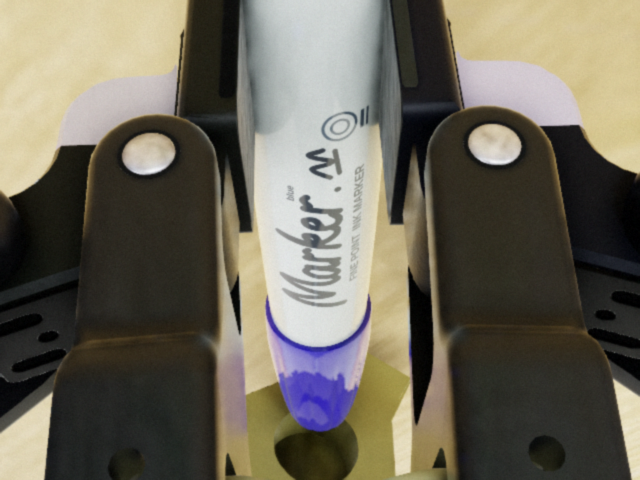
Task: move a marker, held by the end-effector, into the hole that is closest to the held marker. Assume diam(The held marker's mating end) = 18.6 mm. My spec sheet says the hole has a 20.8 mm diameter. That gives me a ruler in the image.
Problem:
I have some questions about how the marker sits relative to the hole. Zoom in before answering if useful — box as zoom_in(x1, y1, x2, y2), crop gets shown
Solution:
zoom_in(150, 90, 540, 480)
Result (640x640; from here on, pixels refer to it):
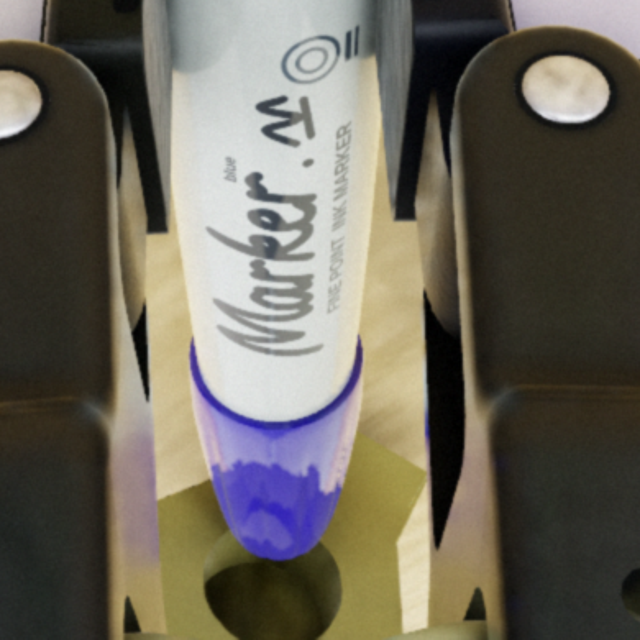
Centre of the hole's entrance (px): (273, 582)
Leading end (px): (278, 512)
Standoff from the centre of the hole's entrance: 0.0052 m
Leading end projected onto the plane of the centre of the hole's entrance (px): (272, 530)

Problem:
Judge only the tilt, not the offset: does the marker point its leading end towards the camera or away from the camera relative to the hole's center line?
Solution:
Away

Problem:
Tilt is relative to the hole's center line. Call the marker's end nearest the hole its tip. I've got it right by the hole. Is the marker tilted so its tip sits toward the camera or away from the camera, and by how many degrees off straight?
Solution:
Tip away from the camera, 8°

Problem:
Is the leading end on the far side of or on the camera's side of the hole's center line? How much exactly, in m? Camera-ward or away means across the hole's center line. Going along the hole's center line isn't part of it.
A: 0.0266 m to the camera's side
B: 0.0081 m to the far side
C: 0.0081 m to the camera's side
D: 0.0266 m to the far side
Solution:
B

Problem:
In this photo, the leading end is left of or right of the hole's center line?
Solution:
Left

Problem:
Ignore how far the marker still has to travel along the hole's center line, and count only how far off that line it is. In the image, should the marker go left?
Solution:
No
